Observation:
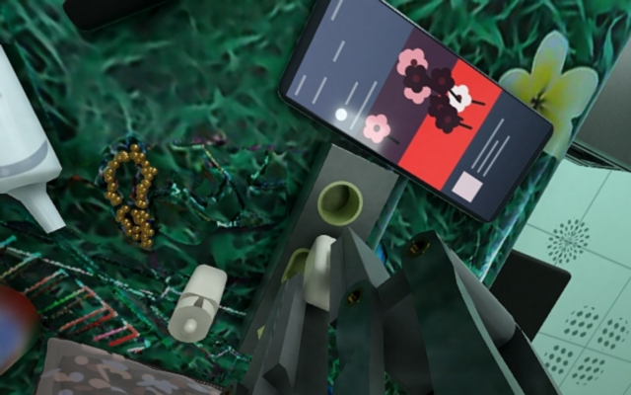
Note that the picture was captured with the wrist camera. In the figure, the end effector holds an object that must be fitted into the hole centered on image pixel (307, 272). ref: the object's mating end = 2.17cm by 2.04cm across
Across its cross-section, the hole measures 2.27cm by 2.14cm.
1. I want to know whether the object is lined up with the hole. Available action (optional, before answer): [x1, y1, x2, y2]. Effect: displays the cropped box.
[270, 180, 400, 310]
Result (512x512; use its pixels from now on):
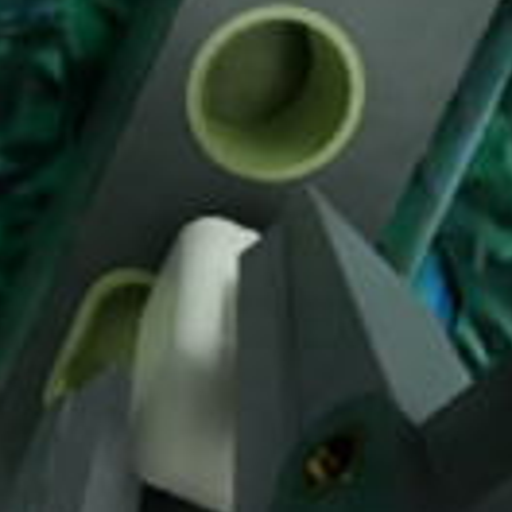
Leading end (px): (226, 299)
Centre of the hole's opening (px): (147, 365)
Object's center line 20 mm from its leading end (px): (230, 372)
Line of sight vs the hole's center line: 29°
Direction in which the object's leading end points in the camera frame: [0.01, -0.25, 0.97]
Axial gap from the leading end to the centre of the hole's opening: 3 mm
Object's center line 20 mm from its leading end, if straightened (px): (256, 370)
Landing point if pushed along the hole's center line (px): (222, 289)
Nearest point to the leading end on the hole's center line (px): (150, 377)
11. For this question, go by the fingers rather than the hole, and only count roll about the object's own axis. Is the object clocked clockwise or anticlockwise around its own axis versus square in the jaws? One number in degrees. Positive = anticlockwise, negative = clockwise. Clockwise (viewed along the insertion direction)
23
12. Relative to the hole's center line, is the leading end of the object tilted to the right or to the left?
Right
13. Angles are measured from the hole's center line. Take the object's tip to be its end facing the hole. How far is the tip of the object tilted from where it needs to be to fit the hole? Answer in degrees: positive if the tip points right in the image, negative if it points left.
+9°
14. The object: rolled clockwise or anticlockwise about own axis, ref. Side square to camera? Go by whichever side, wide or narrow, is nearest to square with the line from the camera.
Clockwise
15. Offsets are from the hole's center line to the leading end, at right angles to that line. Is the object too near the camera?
Yes
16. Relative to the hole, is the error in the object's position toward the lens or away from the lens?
Toward the lens
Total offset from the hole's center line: 15 mm
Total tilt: 9°
